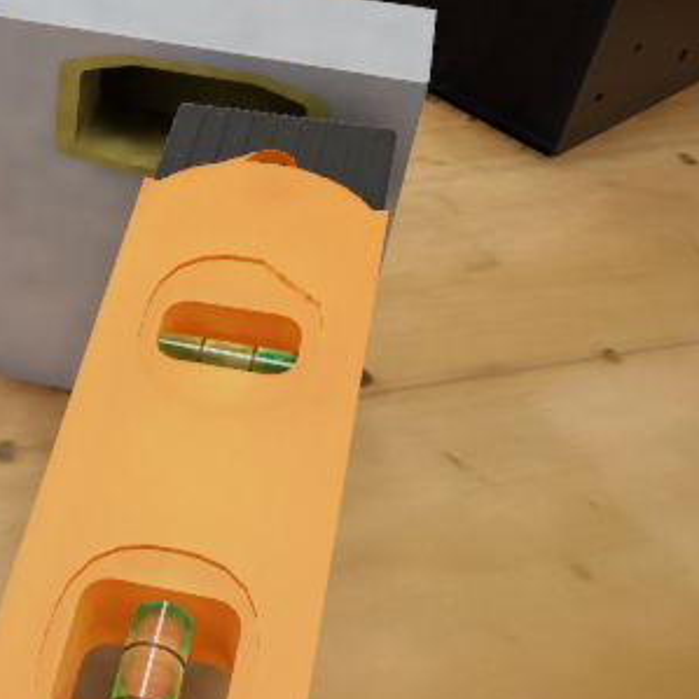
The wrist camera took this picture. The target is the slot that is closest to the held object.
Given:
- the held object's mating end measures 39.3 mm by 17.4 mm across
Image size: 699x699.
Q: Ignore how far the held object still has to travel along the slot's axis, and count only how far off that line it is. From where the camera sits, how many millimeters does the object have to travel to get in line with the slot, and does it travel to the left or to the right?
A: 17.7 mm, to the left
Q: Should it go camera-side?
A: No.
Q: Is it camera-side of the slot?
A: Yes.
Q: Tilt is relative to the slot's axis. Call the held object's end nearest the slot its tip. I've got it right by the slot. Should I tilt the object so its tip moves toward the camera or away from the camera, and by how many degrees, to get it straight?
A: Tip away from the camera, 9°
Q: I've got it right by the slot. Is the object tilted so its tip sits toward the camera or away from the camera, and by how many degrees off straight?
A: Tip toward the camera, 9°
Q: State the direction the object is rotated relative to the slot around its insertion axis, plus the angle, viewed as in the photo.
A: counterclockwise, 3°
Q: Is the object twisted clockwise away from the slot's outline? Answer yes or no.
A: No
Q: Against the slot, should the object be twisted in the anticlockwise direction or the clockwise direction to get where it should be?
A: clockwise
